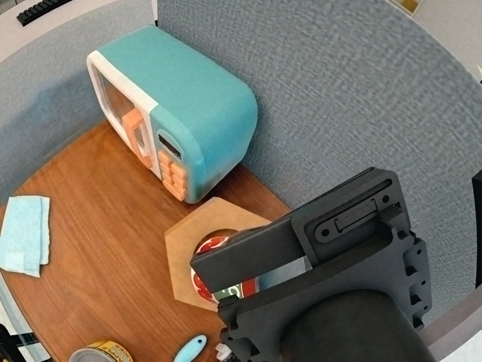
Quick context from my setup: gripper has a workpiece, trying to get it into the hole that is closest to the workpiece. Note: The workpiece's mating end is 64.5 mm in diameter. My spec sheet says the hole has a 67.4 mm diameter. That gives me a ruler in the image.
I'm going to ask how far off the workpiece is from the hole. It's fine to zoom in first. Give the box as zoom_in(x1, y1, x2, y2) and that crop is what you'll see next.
zoom_in(130, 180, 310, 360)
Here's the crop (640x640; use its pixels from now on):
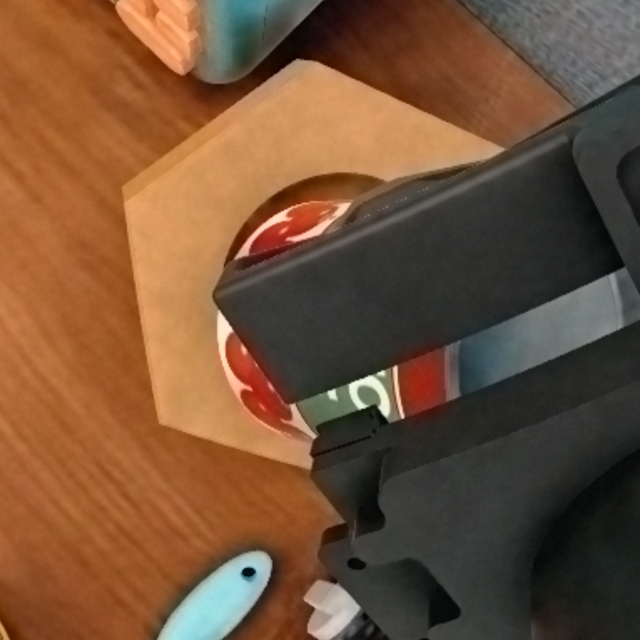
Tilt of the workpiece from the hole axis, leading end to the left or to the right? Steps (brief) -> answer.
Leading end at [324, 322]
50 mm back along its center line: [457, 338]
If it were straight, that would be at [387, 395]
The difference has a component of 78.0 px to the right
At about 4.42 px/mm, that's 78.0 / 4.42 = 17.6 mm
Its back end leans asin(17.6 / 50) = 21° that way, so its leading end points to the left
=> left
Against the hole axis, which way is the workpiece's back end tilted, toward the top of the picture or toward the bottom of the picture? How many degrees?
up, 11 deg
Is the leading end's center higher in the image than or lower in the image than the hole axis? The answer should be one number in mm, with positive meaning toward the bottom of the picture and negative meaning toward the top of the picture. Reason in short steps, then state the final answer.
Leading end at [324, 322], hole at [339, 289]
Gap along the axis ≈ 15.4 mm
Pushed straight in, it lands at [310, 304]
Its miss has a component of 12.9 px toward the bottom of the picture
Scale that way ≈ 3.35 px/mm
Offset = 12.9 / 3.35 = 3.9 mm
=> 3.9
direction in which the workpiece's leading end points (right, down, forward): [-0.64, 0.21, 0.74]
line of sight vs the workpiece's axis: 36 deg
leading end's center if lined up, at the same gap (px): [355, 305]
